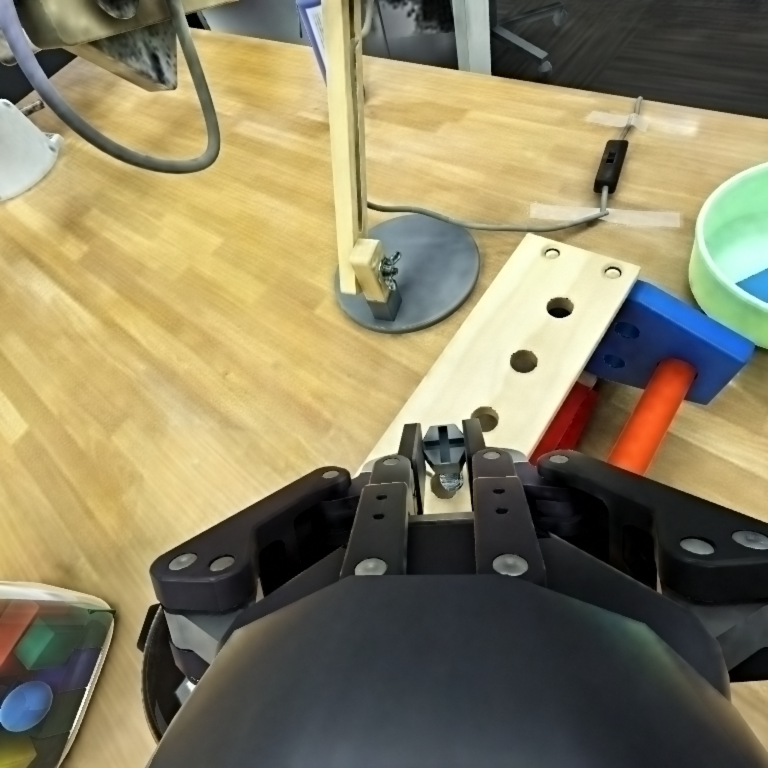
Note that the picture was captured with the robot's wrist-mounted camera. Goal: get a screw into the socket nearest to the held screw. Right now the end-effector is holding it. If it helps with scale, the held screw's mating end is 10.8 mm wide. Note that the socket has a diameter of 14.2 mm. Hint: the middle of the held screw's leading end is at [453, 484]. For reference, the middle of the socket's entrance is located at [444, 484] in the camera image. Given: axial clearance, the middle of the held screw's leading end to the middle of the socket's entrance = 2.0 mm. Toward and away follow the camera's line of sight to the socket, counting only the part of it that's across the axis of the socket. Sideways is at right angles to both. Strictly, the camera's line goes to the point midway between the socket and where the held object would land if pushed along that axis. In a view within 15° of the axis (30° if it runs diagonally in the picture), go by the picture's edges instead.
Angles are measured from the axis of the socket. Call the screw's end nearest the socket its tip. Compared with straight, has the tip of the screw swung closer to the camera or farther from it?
closer

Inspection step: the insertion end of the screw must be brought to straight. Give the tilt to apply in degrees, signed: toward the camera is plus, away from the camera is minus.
-2°

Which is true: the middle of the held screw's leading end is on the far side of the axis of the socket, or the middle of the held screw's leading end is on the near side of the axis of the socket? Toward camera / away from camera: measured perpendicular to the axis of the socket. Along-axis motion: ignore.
near side

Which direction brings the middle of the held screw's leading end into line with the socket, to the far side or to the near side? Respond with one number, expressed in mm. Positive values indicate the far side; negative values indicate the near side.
3

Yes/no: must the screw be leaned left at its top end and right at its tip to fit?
yes

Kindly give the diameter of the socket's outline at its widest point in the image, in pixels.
29

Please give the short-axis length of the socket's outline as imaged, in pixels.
28

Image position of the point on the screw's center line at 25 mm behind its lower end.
[449, 467]

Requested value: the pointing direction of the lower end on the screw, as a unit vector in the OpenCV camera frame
[0.20, 0.51, 0.84]

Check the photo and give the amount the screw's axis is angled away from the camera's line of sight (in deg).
18

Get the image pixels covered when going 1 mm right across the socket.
2.0

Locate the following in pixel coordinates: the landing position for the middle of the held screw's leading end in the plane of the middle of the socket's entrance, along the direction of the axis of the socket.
[453, 485]

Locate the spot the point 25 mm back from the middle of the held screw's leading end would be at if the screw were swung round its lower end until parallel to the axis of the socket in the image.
[447, 470]
